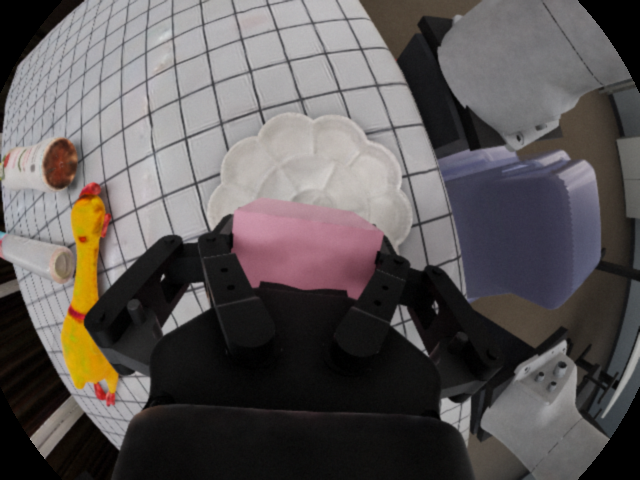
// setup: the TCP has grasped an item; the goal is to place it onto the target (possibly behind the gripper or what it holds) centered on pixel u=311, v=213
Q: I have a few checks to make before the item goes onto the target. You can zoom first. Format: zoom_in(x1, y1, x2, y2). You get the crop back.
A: zoom_in(130, 50, 520, 440)
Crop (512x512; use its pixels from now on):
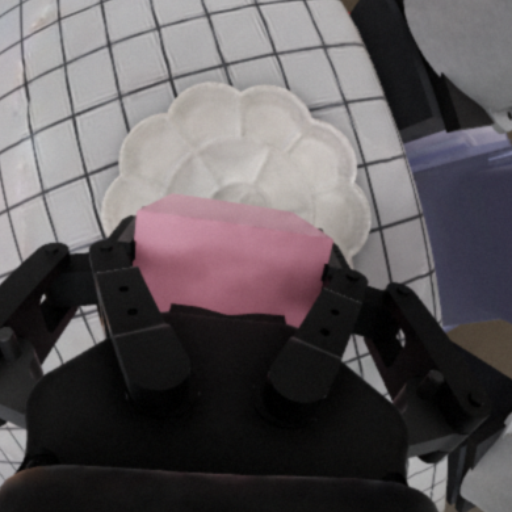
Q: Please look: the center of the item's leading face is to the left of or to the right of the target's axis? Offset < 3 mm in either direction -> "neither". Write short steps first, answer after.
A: Leading end at (223, 261), target at (238, 215)
Gap along the axis ≈ 16.7 mm
Pushed straight on, it lands at (224, 257)
Its miss has a component of 15.0 px left
Scale that way ≈ 1.6 px/mm
Offset = 15.0 / 1.6 = 9.4 mm
So: Left
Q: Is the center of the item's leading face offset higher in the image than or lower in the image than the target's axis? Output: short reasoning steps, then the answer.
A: Leading end at (223, 261), target at (238, 215)
Gap along the axis ≈ 16.7 mm
Pushed straight on, it lands at (224, 257)
Its miss has a component of 41.9 px toward the bottom of the picture
Scale that way ≈ 1.6 px/mm
Offset = 41.9 / 1.6 = 26.2 mm
So: Lower
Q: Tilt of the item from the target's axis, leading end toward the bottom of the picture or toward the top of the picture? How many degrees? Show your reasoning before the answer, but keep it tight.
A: Leading end at (223, 261)
50 mm back along its center line: (221, 295)
If it were straight, that would be at (222, 281)
The difference has a component of 14.3 px toward the bottom of the picture
At about 2.28 px/mm, that's 14.3 / 2.28 = 6.3 mm
Its rear end leans asin(6.3 / 50) = 7° that way, so its leading end points toward the top of the picture
So: Up, 7°
